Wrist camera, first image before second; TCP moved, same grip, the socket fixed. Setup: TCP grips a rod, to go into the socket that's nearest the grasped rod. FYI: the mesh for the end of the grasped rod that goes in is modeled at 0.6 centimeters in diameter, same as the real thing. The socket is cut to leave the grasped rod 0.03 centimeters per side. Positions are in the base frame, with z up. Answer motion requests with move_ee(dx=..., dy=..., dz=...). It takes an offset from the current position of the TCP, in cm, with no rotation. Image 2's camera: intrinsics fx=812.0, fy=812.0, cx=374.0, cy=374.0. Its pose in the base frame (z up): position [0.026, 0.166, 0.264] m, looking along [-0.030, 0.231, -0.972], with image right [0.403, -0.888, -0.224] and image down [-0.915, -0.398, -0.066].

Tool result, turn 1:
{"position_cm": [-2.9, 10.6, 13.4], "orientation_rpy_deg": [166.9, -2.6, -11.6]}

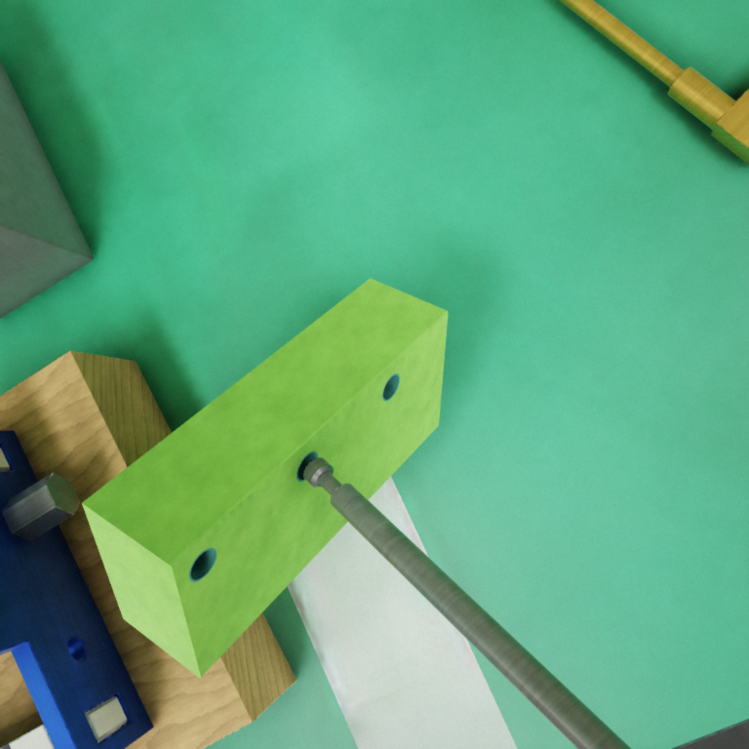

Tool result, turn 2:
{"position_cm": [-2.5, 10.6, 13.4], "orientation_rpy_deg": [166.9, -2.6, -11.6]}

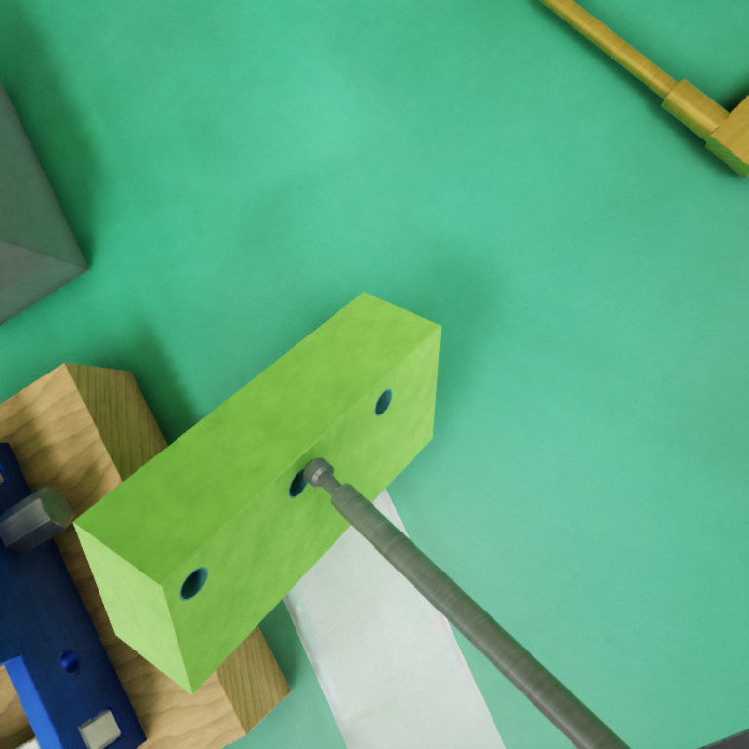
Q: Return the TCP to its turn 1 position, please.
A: move_ee(dx=-0.4, dy=0.0, dz=0.0)
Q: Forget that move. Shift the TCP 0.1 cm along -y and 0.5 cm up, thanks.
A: move_ee(dx=0.0, dy=-0.1, dz=0.5)
